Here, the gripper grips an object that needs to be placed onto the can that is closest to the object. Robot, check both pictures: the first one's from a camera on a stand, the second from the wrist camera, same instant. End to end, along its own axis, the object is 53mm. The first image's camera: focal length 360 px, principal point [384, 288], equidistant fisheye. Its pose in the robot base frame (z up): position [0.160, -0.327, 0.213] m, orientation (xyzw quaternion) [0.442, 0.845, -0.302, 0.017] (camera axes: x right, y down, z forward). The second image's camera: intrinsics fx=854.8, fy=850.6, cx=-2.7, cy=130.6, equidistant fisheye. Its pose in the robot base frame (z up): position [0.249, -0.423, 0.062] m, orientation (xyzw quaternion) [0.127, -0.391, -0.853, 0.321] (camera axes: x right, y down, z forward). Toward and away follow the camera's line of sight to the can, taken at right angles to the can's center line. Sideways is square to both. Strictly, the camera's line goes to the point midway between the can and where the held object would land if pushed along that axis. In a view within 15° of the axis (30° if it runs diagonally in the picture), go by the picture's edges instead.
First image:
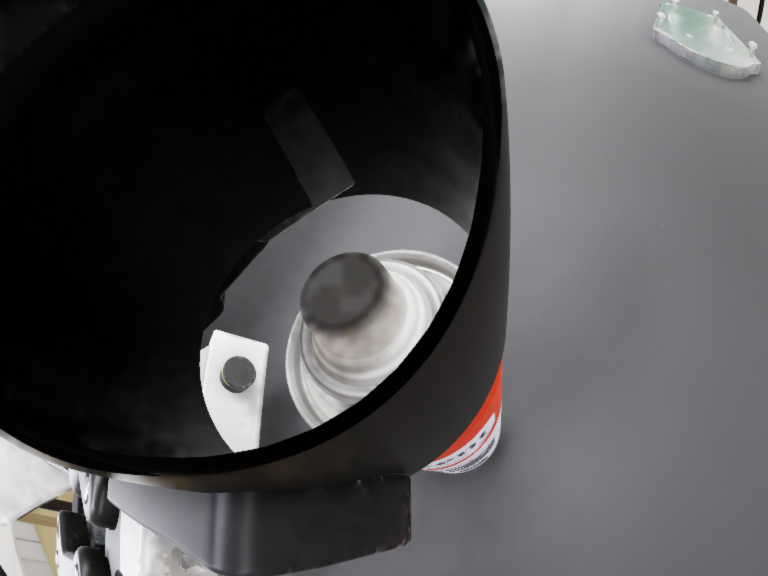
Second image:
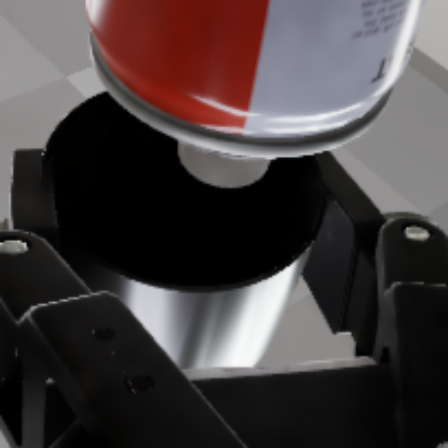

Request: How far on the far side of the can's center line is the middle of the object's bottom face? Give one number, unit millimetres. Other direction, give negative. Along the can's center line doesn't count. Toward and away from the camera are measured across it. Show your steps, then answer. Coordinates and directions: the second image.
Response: The second image: leading end at [185, 172], can at [223, 157]
The first image: leading end at [327, 318], can at [340, 289]
Let g be the gap along the axis, d the offset away from the second image's camera, and s the offset to the right in the second image
s ≈ -6.3 mm
In the second image it looks 4.0 mm out along the axis: 0.74 g - 0.67 d - 0.02 s = 4.0
In the first image it looks -4.3 mm across the axis (right is positive): 0.95 d + 0.3 s = -4.3
Solving: g = 2.9 mm, d = -2.5 mm
=> -2.5
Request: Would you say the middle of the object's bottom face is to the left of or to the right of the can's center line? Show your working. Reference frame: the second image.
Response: Leading end at [185, 172], can at [223, 157]
Gap along the axis ≈ 3.0 mm
Pushed straight on, it lands at [187, 160]
Its miss has a component of 34.9 px to the left
Scale that way ≈ 5.54 px/mm
Offset = 34.9 / 5.54 = 6.3 mm
=> left
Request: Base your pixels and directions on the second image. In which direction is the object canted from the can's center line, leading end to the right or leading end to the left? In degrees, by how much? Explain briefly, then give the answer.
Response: Leading end at [185, 172]
50 mm back along its center line: [155, 325]
If it were straight, that would be at [157, 331]
The difference has a component of 3.9 px to the left
At about 4.44 px/mm, that's 3.9 / 4.44 = 0.9 mm
Its tail end leans asin(0.9 / 50) = 1° that way, so its leading end points to the right
=> right, 1°
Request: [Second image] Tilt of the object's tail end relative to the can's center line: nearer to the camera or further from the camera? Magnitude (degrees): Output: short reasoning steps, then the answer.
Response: Leading end at [185, 172]
50 mm back along its center line: [155, 325]
If it were straight, that would be at [157, 331]
The difference has a component of 5.7 px further from the camera
At about 3.59 px/mm, that's 5.7 / 3.59 = 1.6 mm
Its tail end leans asin(1.6 / 50) = 2° that way, so its leading end points nearer to the camera
=> further, 2°
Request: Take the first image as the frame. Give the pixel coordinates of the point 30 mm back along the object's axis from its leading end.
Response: [207, 177]
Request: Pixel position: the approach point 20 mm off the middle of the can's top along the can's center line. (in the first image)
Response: [280, 212]
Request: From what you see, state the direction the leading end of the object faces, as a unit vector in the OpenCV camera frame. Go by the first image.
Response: [0.26, 0.49, 0.83]
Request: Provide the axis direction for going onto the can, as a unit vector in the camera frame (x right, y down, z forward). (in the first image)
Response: [0.30, 0.50, 0.82]
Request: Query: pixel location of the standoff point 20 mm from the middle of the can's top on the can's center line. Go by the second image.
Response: [208, 231]
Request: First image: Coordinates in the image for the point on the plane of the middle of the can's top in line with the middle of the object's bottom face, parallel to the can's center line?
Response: [335, 326]
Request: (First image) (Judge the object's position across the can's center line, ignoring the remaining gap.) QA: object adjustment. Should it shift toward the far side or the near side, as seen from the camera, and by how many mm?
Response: Far side, 5.0 mm
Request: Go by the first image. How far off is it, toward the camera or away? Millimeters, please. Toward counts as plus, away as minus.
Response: +5.0 mm
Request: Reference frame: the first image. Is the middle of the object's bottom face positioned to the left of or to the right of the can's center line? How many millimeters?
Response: left, 4.6 mm
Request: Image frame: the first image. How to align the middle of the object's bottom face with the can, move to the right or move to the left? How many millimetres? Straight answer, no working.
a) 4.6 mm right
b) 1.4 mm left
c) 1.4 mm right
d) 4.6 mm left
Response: a
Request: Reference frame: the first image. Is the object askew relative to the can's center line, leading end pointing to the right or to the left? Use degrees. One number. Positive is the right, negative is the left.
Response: -1
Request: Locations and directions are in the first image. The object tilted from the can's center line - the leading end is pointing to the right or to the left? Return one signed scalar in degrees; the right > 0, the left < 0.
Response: -1
